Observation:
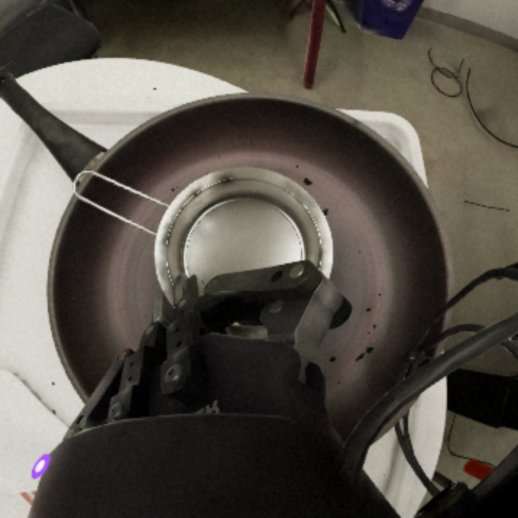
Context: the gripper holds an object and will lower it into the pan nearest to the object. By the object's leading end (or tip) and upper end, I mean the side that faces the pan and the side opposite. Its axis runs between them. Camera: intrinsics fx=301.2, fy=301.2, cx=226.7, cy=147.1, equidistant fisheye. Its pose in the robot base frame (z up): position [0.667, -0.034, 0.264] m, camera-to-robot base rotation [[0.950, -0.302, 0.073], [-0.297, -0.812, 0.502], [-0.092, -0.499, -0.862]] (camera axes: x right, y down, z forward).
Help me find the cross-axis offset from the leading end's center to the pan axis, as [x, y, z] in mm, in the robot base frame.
[-2.7, -14.4, 0.0]

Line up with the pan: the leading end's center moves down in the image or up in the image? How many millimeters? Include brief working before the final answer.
Leading end at (243, 255), pan at (247, 279)
Gap along the axis ≈ 11.0 mm
Pushed straight in, it lands at (244, 258)
Its miss has a component of 21.3 px up in the image
Scale that way ≈ 1.47 px/mm
Offset = 21.3 / 1.47 = 14.5 mm
So: Down, 14.5 mm

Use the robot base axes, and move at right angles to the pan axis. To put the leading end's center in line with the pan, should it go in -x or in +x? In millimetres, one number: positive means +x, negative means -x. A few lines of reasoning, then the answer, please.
Move right ≈ 1.7 mm, along [0.95, -0.30, 0.00]
Move down in the image ≈ 14.5 mm, along [-0.30, -0.95, 0.00]
x: 1.7 × 0.95 + 14.5 × -0.3 = -2.7 mm
So: -2.7

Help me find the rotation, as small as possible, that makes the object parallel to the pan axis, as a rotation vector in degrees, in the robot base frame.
[-3, -1, 0]

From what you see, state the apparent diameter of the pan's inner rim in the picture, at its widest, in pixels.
397 px

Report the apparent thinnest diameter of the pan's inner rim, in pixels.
378 px

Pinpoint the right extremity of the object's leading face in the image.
(307, 252)

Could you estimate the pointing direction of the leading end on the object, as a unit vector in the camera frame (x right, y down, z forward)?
[0.06, 0.46, 0.89]
